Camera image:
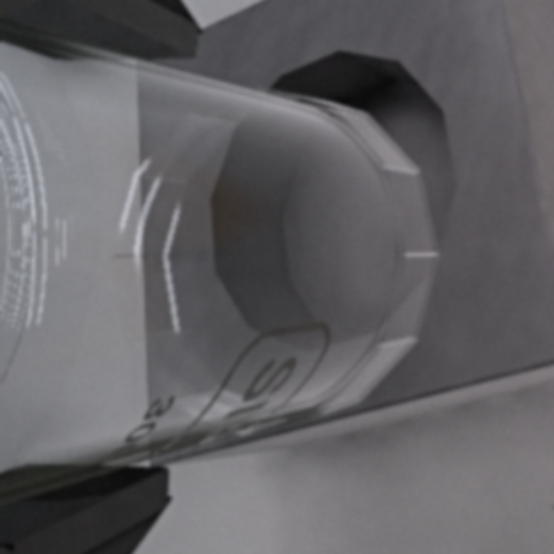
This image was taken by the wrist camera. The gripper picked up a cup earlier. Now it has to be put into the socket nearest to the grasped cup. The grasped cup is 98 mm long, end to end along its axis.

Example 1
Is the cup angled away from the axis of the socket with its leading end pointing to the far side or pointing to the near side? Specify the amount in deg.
8.0 degrees to the far side
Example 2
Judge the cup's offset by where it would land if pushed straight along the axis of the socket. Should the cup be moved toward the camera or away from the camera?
away from the camera
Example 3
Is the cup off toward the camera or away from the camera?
toward the camera
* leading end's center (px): (294, 255)
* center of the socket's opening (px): (324, 194)
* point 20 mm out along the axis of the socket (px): (268, 179)
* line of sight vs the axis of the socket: 41.1 degrees
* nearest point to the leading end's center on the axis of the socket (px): (301, 188)
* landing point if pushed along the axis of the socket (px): (317, 258)
